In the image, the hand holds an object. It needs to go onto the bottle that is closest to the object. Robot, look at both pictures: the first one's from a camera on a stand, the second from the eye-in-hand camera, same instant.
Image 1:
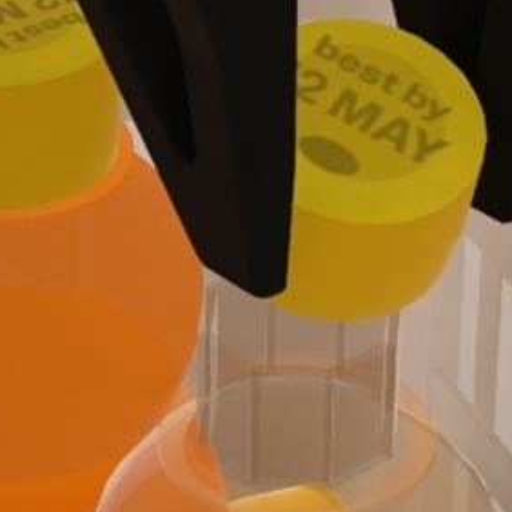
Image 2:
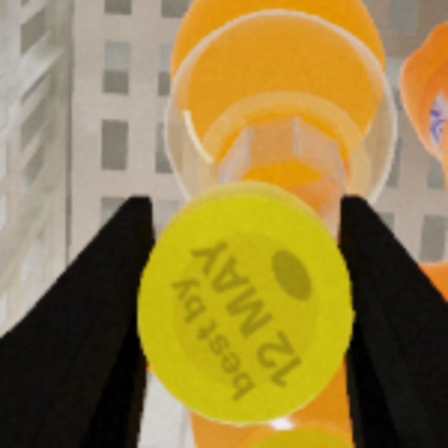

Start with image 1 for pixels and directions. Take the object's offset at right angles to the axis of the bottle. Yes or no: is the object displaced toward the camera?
No
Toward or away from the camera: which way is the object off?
Away from the camera
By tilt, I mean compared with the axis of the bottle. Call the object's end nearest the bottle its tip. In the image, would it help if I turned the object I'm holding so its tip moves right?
Yes
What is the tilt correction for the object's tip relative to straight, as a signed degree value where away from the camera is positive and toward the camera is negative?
-19.2°
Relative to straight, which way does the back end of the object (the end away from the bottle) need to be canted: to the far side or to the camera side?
Far side
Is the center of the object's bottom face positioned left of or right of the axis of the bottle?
right
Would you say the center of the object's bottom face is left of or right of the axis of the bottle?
right
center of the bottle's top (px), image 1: (300, 315)
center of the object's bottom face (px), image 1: (329, 217)
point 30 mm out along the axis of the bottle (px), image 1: (305, 81)
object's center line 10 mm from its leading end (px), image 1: (345, 162)
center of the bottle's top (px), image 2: (285, 218)
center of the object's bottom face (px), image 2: (245, 275)
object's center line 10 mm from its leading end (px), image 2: (245, 292)
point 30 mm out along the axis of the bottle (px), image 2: (291, 347)
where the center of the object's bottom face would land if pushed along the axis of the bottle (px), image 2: (247, 245)
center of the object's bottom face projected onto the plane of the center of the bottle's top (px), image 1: (327, 278)
